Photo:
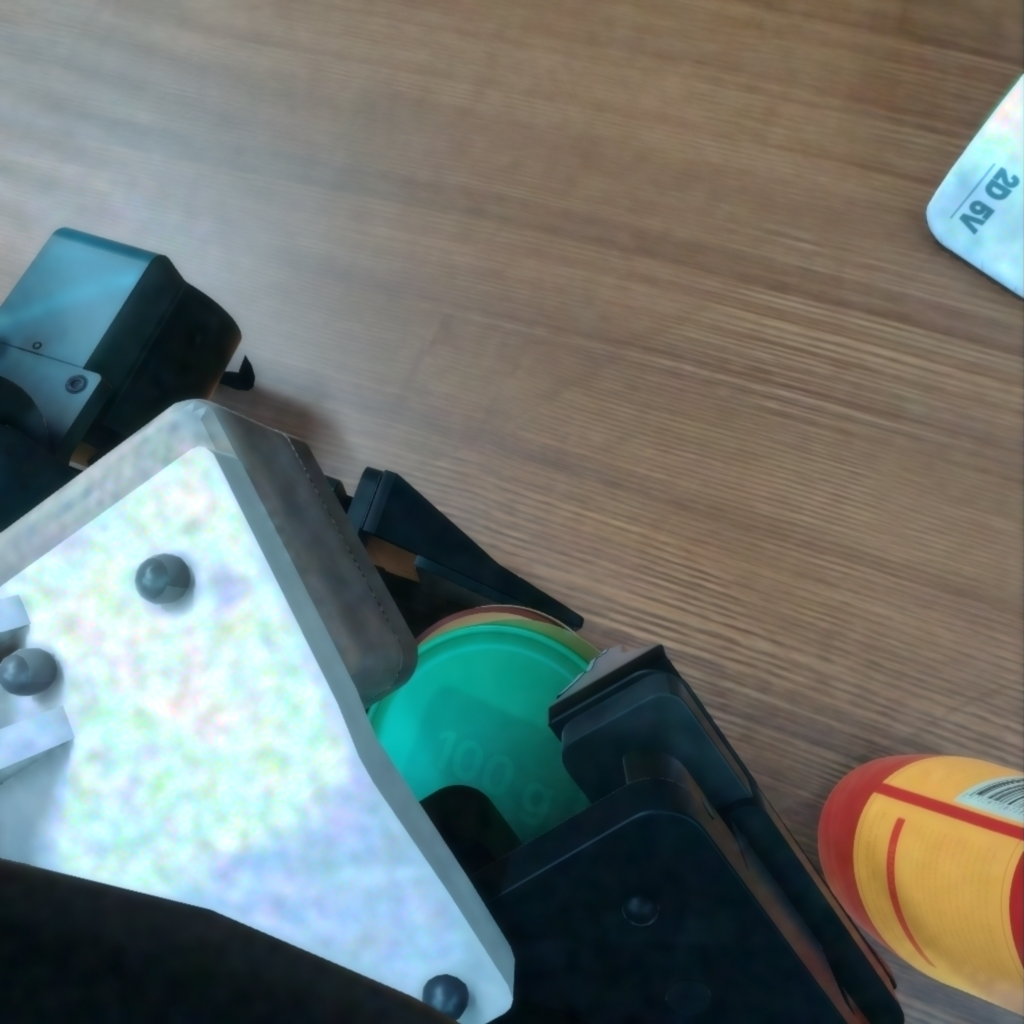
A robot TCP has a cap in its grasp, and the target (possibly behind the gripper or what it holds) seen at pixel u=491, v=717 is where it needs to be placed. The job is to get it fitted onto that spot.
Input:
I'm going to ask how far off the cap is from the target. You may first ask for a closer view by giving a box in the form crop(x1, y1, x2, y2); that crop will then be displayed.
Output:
crop(310, 514, 820, 1024)
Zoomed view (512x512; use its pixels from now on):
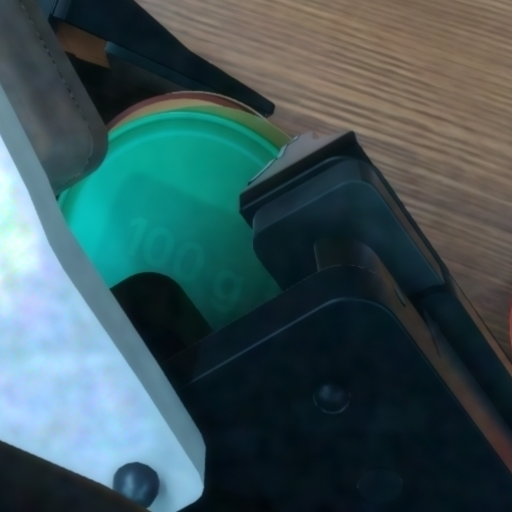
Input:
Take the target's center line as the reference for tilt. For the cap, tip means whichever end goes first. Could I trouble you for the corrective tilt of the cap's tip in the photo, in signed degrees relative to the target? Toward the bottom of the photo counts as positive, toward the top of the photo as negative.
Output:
+9°
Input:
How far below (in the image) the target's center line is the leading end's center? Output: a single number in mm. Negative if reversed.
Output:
9
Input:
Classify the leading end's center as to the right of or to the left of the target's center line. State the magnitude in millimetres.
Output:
Right, 7 mm
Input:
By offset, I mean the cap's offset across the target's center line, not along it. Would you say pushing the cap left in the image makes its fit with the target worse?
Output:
No
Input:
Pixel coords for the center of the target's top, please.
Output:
(182,204)
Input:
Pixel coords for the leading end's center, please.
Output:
(206,243)
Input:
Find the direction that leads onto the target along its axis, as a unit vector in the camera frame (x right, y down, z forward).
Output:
[0.07, 0.26, 0.96]
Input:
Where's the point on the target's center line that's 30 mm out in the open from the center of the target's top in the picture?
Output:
(170,202)
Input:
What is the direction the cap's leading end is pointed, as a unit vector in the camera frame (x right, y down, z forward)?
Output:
[0.27, 0.10, 0.96]
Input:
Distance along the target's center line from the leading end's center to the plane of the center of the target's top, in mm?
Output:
Can't tell exactly from nearly end-on: about 0 to 13 mm. A side view would settle it.
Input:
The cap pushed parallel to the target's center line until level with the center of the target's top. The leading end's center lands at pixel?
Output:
(208,242)
